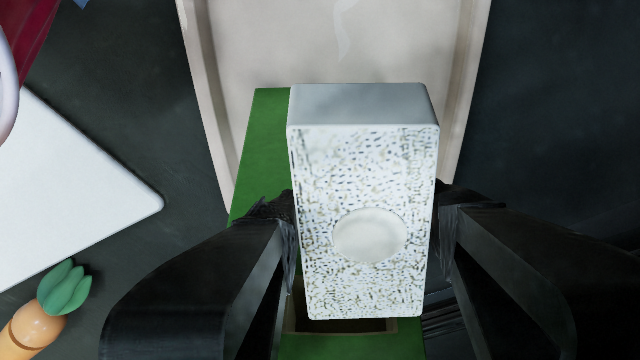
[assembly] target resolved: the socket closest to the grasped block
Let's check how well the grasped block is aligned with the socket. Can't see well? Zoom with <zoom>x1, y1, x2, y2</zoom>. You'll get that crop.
<zoom>160, 0, 520, 360</zoom>
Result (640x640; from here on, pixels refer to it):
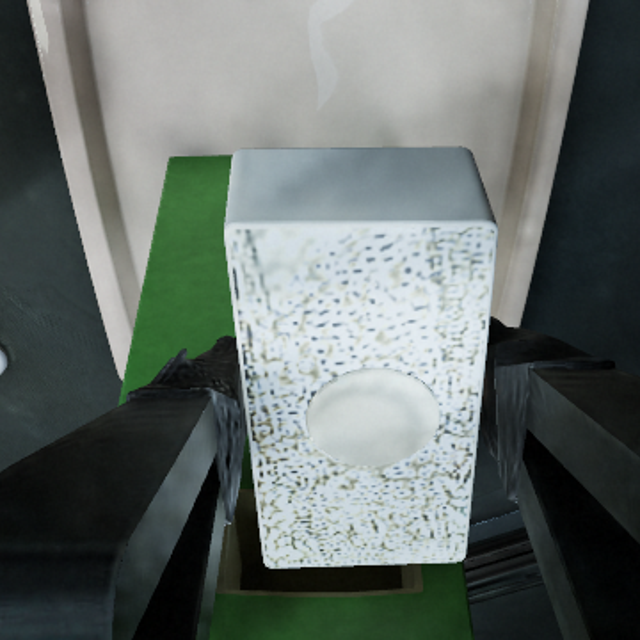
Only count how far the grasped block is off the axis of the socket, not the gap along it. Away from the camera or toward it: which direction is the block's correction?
Away from the camera.
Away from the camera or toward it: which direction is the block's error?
Toward the camera.
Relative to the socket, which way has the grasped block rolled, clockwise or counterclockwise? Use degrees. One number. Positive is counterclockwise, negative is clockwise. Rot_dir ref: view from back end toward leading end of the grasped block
+1.1
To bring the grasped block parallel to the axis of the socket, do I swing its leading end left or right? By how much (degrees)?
Left, 1.0°
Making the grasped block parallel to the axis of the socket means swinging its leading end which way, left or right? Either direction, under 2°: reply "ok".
ok
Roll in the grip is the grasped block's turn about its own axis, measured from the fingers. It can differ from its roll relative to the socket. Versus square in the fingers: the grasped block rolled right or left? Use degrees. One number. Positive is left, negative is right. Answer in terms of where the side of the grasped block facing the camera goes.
+1.2
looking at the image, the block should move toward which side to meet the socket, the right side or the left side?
the left side
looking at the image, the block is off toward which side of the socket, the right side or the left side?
the right side
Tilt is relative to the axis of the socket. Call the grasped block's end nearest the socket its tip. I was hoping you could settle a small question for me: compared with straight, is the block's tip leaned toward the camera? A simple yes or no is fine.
Yes
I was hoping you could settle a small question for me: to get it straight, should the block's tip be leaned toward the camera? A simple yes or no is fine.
No
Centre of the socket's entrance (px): [318, 539]
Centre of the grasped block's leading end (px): [360, 518]
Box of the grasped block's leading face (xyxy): [264, 472, 465, 570]
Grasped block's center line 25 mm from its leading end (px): [359, 424]
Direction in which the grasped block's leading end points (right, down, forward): [0.06, 0.79, 0.62]
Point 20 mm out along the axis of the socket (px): [315, 480]
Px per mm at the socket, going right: 4.9
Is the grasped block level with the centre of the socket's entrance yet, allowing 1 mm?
No
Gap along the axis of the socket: 13.2 mm
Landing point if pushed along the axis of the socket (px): [360, 556]
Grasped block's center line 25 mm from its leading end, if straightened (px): [362, 435]
